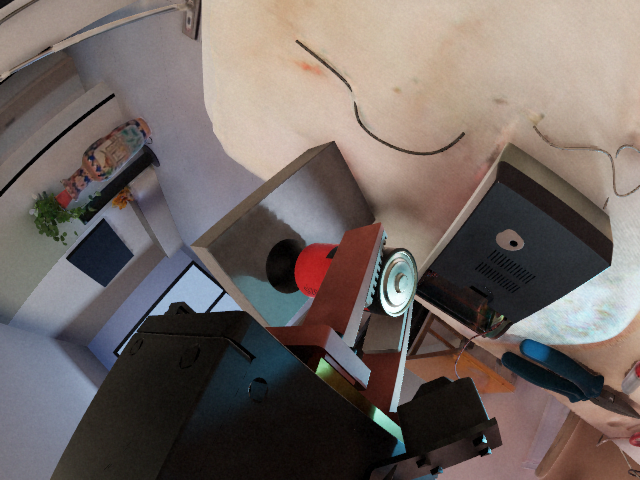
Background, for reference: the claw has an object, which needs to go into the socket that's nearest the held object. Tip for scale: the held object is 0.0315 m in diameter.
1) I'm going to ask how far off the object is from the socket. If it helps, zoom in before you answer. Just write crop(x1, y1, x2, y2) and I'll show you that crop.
crop(230, 140, 460, 370)
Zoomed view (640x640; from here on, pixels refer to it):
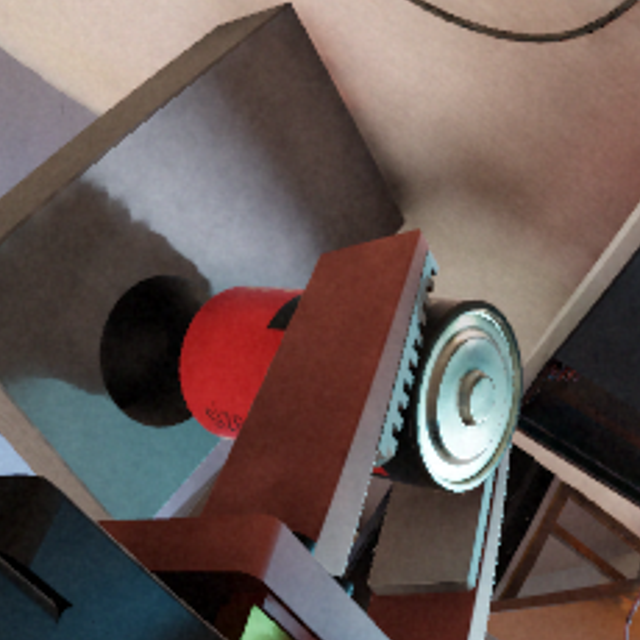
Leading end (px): (239, 362)
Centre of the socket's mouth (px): (166, 351)
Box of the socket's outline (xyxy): [100, 275, 226, 427]
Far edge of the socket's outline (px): (225, 360)
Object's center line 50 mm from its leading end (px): (436, 392)
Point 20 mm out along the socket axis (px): (224, 360)
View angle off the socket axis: 35 deg
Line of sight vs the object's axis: 41 deg
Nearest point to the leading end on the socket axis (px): (204, 357)
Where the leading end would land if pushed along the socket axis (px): (201, 356)

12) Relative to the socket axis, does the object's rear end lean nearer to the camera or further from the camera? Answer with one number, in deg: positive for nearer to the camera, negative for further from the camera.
-1

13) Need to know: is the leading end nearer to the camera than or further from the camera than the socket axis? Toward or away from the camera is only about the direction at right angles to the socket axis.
Further

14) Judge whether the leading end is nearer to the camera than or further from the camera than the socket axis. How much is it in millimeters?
Further, 9 mm

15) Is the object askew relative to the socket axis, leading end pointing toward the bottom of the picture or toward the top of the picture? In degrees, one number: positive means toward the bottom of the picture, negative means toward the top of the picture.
-1
